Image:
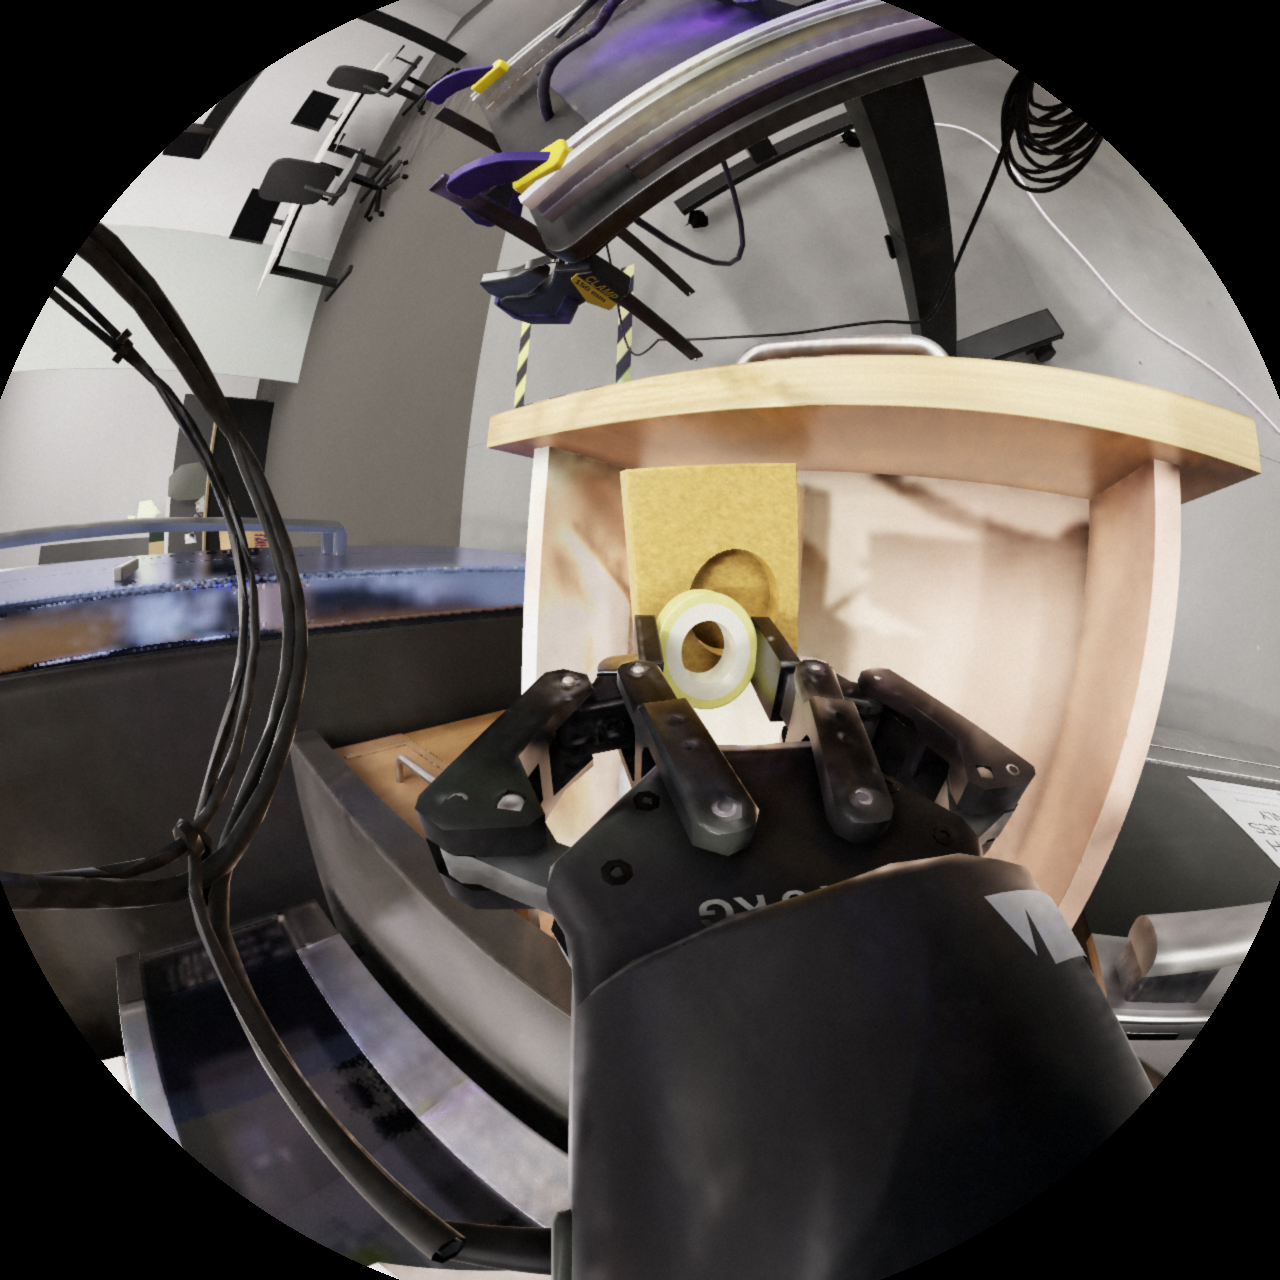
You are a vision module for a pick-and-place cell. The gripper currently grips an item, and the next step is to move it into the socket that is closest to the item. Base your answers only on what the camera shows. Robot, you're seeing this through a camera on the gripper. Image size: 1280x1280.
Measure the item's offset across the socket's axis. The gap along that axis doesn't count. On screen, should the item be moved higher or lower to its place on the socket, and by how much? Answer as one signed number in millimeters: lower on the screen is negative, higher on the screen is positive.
+12 mm
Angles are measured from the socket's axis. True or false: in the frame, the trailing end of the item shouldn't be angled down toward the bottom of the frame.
False
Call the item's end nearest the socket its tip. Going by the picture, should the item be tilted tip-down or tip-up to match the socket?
tip-up
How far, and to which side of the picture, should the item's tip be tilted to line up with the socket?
3.7° to the left
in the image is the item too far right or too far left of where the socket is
too far left
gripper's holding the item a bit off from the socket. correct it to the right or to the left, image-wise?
to the right
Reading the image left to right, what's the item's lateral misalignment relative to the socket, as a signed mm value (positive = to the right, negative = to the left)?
-17 mm
